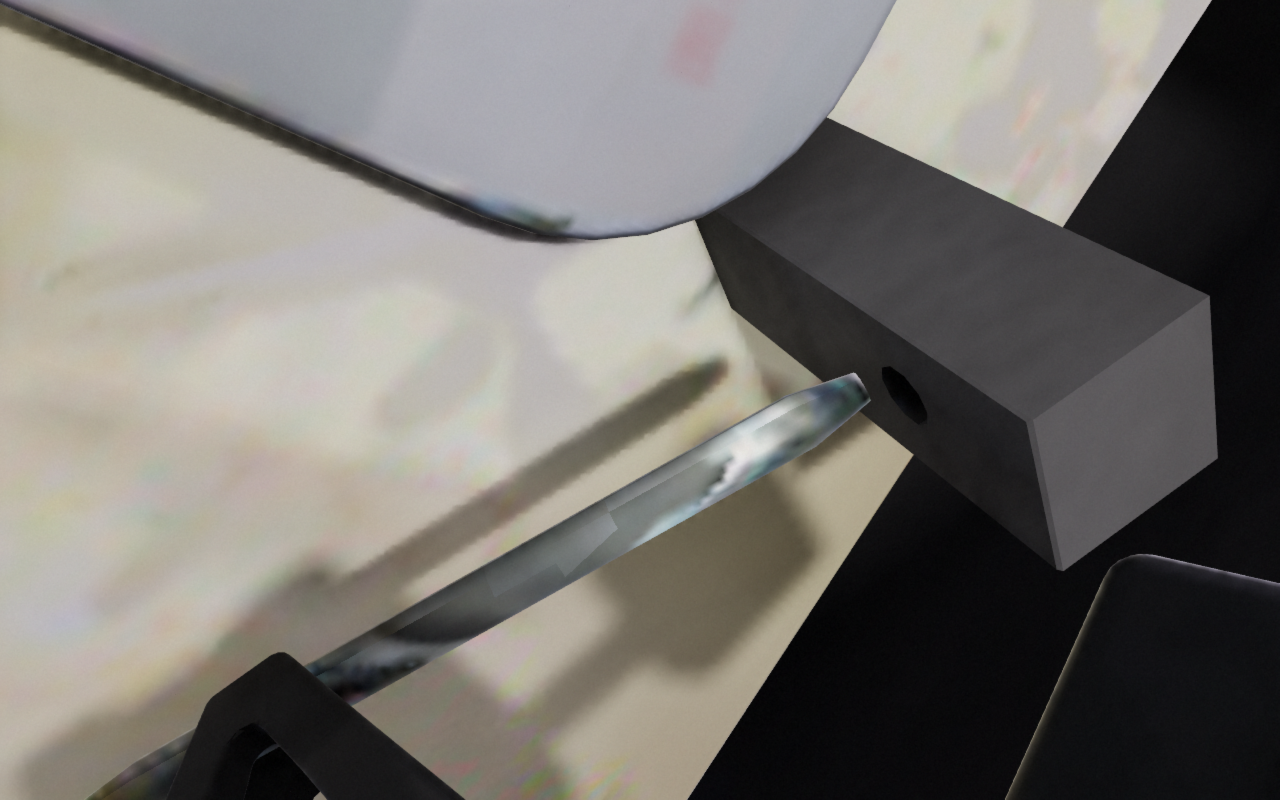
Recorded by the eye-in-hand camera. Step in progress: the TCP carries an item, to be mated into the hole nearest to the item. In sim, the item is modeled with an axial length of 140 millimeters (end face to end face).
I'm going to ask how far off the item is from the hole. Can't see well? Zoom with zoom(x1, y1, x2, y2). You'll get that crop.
zoom(740, 270, 1030, 560)
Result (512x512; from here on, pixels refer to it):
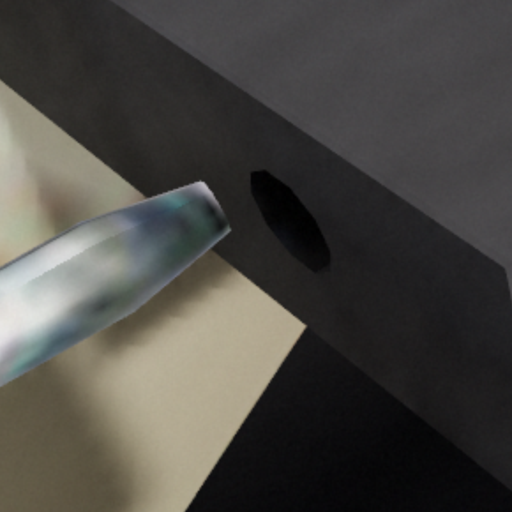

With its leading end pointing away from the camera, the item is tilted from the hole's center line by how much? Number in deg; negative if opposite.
-10

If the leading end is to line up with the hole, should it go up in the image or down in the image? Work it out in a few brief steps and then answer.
Leading end at (215, 205), hole at (289, 221)
Gap along the axis ≈ 4.9 mm
Pushed straight in, it lands at (260, 175)
Its miss has a component of 55.1 px up in the image
Scale that way ≈ 11.53 px/mm
Offset = 55.1 / 11.53 = 4.8 mm
=> Down

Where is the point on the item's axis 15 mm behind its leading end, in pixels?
(64, 290)

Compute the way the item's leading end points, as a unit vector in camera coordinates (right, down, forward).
[0.87, -0.49, -0.05]

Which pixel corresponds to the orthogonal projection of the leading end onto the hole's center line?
(245, 252)
